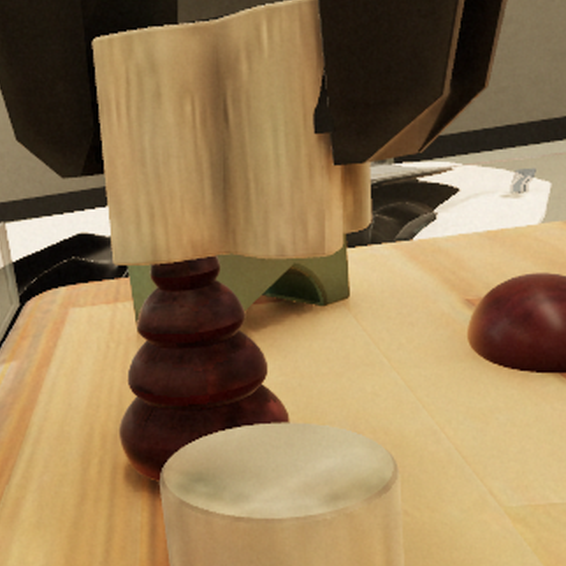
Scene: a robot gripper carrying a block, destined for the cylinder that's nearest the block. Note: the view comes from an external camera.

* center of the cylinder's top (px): (273, 464)
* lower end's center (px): (246, 243)
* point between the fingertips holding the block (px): (237, 155)
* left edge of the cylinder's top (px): (158, 470)
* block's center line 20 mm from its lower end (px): (235, 65)
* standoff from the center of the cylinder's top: 28.9 mm
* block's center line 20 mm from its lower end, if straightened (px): (230, 65)
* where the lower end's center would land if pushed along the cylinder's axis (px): (267, 469)
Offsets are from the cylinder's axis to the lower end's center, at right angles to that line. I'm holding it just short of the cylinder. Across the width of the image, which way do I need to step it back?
To the right.
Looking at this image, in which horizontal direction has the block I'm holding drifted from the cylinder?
To the left.
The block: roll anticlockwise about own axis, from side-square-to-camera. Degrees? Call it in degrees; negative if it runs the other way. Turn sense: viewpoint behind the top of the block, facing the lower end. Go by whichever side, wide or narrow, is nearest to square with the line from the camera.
-16
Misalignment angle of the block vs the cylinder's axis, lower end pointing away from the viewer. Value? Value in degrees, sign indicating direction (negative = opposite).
-4
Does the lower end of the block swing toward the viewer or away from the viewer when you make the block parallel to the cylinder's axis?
away
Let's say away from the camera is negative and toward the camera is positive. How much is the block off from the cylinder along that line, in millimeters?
+1.4 mm
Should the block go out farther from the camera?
Yes
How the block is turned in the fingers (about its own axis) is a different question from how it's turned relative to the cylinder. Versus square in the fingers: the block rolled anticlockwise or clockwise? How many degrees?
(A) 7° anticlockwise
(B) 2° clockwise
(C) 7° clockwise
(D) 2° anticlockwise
A
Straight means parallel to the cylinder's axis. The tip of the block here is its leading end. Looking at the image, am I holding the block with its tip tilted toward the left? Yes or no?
Yes
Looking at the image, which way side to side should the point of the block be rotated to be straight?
Right
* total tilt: 4°
